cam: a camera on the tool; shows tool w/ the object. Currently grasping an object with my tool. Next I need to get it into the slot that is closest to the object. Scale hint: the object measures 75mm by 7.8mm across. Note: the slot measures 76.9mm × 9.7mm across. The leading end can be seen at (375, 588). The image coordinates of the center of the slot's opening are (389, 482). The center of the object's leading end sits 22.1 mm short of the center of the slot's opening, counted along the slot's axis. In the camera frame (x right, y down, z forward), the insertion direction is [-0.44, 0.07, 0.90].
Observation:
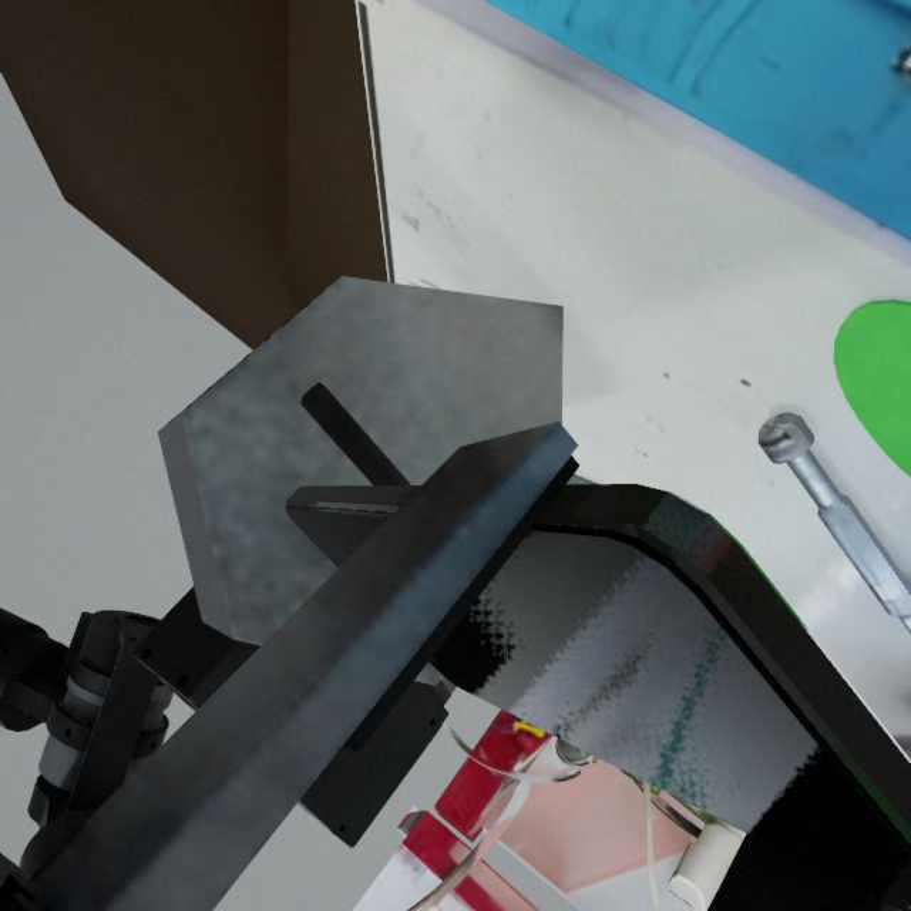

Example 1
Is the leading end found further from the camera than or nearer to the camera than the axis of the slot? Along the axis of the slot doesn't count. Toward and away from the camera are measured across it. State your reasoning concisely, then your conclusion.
Leading end at (375, 588), slot at (389, 482)
Gap along the axis ≈ 22.1 mm
Pushed straight in, it lands at (349, 583)
Its miss has a component of 37.5 px nearer to the camera
Scale that way ≈ 3.02 px/mm
Offset = 37.5 / 3.02 = 12.4 mm
Answer: Nearer
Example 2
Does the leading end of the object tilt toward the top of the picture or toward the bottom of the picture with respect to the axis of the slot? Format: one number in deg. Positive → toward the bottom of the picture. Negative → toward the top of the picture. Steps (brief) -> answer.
Leading end at (375, 588)
50 mm back along its center line: (446, 611)
If it were straight, that would be at (451, 602)
The difference has a component of 9.1 px toward the bottom of the picture
At about 4.37 px/mm, that's 9.1 / 4.37 = 2.1 mm
Its back end leans asin(2.1 / 50) = 2° that way, so its leading end points toward the top of the picture
Answer: -2
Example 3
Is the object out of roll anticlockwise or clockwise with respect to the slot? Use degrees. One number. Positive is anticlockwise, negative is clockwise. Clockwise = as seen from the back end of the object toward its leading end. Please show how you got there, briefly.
Across its leading end, its midline runs from (366, 598) to (384, 578)
Matched to the slot, that would run from (365, 597) to (384, 578)
So it's rolled about 1° anticlockwise
Answer: 1
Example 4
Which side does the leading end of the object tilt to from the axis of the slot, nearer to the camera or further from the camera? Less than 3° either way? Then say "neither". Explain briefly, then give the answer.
If it were straight, the object would be seen about 21° from end-on
It's seen about 20° from end-on
Its back end leans 21 - 20 = 1° nearer to the camera, so its leading end points further from the camera
Answer: neither
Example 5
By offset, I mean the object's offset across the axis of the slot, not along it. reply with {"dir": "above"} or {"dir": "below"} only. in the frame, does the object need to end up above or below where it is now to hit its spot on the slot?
{"dir": "above"}
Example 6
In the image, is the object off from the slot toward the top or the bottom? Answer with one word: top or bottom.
bottom
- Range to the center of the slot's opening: 27.3 cm
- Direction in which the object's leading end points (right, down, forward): [-0.42, 0.03, 0.91]
